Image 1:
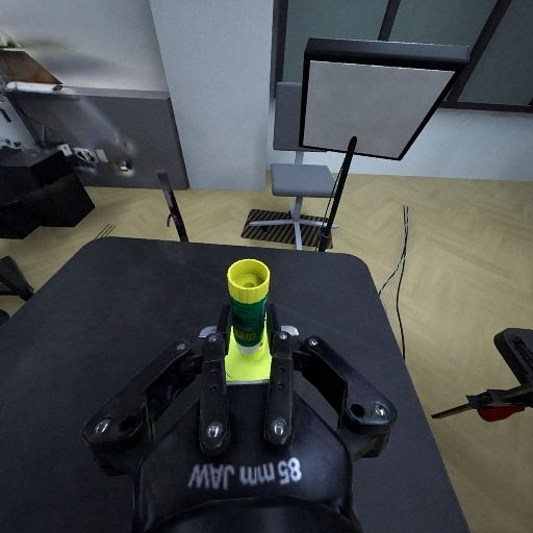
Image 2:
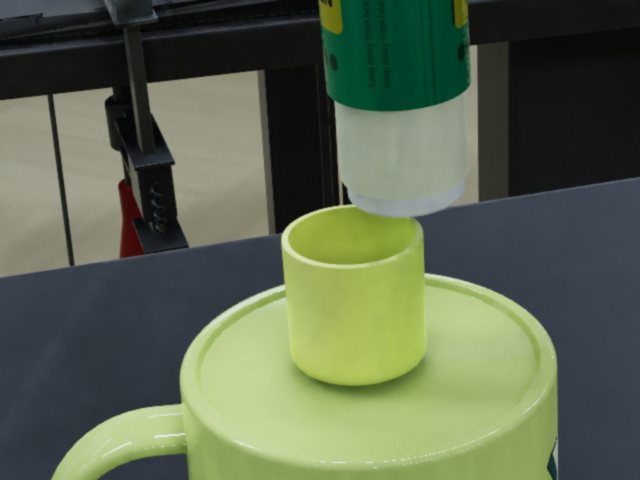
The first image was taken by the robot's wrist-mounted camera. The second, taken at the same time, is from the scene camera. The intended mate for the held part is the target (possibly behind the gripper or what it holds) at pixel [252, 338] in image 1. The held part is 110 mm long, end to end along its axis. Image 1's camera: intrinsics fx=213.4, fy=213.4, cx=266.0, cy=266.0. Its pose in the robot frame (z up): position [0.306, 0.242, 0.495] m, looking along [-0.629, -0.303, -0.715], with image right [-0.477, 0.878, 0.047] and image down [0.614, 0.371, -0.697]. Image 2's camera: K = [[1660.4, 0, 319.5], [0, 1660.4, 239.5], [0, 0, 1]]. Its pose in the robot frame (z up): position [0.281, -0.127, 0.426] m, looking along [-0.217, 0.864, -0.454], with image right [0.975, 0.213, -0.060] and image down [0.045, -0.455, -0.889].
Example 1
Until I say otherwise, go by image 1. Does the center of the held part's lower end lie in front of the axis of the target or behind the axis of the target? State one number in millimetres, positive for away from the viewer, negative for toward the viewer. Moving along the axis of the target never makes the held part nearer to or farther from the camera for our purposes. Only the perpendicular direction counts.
-11.2
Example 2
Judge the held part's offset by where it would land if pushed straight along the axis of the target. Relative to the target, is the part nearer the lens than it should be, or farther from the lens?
Nearer
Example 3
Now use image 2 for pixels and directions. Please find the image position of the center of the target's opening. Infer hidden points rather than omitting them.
(352, 235)
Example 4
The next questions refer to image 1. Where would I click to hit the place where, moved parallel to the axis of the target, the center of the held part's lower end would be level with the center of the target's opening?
(248, 347)
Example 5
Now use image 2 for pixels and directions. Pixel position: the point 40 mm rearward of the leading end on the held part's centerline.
(393, 14)
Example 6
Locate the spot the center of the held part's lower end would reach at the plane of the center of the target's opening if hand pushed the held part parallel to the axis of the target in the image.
(407, 232)
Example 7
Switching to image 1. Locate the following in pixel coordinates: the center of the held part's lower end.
(248, 344)
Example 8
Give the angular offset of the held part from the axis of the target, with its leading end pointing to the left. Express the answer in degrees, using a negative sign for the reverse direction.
+0.8
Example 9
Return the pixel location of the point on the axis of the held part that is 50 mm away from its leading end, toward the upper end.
(248, 318)
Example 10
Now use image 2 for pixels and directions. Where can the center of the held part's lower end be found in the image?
(406, 193)
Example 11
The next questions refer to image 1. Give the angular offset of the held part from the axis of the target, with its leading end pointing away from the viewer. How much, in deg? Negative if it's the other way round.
-1.3
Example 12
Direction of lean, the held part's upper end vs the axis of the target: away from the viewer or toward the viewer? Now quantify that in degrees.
Away, 1.3°
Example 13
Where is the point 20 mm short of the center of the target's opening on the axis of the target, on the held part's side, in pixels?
(252, 329)
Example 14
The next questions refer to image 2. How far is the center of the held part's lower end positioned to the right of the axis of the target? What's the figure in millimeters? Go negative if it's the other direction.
+12.0
